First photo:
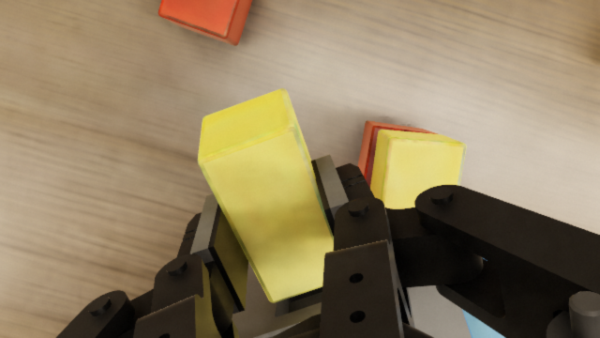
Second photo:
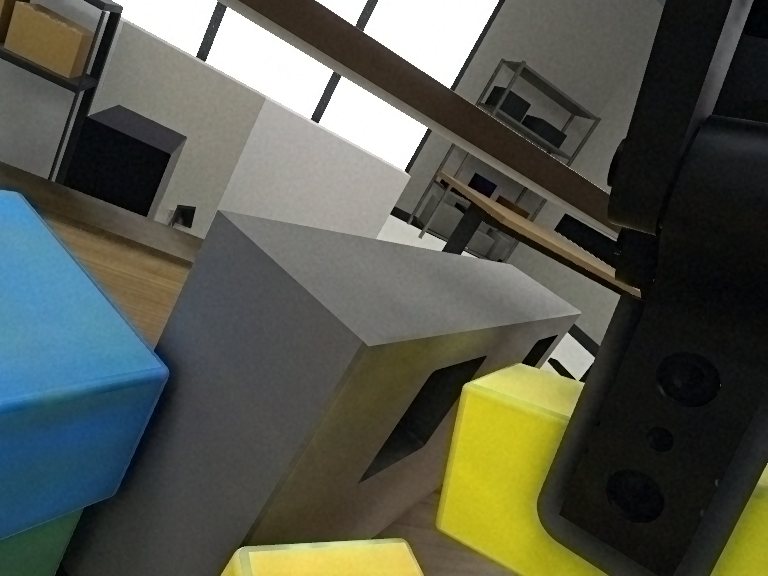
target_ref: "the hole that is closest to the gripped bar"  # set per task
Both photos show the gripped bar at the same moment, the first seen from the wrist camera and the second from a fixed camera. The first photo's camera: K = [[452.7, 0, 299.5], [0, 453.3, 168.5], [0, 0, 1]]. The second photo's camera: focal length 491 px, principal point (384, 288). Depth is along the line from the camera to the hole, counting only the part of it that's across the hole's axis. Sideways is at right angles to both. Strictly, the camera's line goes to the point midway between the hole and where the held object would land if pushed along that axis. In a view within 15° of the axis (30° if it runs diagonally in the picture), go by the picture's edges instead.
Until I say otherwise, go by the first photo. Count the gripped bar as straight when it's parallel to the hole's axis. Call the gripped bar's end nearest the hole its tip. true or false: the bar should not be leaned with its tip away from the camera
true
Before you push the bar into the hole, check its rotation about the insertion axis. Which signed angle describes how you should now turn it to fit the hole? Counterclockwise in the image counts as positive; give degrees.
-2.5°
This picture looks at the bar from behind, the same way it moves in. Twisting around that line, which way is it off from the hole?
Counterclockwise.
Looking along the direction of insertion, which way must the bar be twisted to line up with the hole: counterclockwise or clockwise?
clockwise
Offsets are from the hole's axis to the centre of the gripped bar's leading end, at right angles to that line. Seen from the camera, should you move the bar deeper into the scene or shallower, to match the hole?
Deeper
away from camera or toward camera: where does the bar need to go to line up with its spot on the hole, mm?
away from camera, 4.4 mm
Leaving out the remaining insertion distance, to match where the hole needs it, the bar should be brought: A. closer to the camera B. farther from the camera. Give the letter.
B
